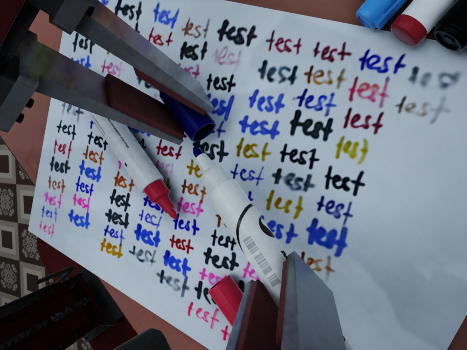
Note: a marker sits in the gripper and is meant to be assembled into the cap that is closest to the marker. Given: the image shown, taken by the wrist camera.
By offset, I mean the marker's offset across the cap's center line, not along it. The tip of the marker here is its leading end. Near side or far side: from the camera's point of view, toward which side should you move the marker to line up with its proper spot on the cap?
Far side

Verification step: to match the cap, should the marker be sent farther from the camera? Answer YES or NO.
YES

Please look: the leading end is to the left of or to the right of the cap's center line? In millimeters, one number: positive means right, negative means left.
-8.8

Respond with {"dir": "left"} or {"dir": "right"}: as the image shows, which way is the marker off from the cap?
{"dir": "left"}

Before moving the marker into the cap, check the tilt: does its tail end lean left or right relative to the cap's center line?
Left

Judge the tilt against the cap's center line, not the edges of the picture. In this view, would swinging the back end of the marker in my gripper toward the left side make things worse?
Yes

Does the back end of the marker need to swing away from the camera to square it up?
Yes

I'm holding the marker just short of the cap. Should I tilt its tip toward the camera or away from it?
Toward the camera.
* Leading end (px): [193, 146]
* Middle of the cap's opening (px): [203, 132]
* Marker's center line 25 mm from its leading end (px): [219, 185]
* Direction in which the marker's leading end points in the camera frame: [-0.54, -0.78, 0.30]
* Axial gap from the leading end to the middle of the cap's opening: 6.0 mm
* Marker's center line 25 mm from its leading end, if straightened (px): [222, 185]
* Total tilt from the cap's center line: 6 deg
